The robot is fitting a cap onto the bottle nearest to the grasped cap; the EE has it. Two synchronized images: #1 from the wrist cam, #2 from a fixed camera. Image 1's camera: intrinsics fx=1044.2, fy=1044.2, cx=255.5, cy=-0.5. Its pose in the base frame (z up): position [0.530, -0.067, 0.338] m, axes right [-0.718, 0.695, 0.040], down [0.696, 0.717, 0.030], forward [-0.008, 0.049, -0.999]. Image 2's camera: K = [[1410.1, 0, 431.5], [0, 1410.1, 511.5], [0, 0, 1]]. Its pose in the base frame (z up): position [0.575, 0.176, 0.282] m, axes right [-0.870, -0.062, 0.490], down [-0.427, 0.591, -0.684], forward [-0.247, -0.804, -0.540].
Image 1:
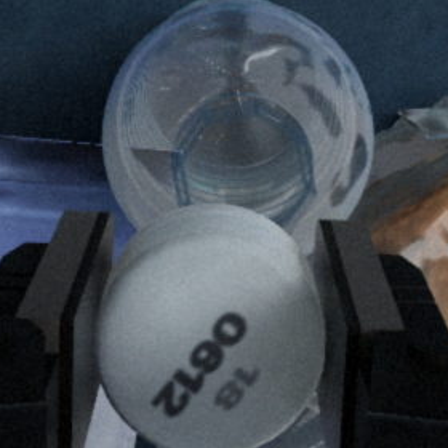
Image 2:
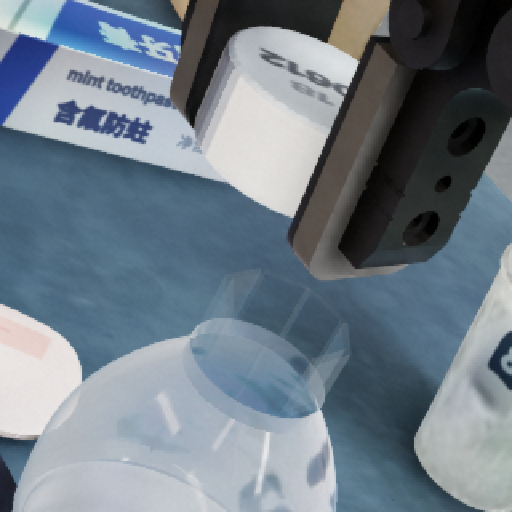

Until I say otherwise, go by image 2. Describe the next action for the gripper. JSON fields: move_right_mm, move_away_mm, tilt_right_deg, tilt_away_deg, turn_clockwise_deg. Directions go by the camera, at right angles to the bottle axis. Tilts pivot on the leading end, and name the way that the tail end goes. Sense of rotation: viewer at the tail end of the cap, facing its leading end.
{"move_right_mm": 12.2, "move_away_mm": 6.3, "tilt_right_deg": 2, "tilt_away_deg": 2, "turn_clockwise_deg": 0}
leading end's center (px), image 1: [211, 303]
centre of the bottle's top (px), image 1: [244, 180]
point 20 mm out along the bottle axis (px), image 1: [247, 207]
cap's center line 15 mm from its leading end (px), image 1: [210, 346]
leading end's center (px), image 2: [283, 168]
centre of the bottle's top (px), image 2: [289, 314]
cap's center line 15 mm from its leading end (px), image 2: [321, 86]
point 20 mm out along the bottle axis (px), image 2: [342, 221]
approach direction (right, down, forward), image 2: [-0.49, 0.68, 0.54]
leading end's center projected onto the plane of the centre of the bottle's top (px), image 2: [216, 293]
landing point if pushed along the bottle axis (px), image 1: [211, 254]
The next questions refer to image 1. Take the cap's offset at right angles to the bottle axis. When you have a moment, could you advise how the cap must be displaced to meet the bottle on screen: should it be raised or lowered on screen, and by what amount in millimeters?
Raised, 12.6 mm
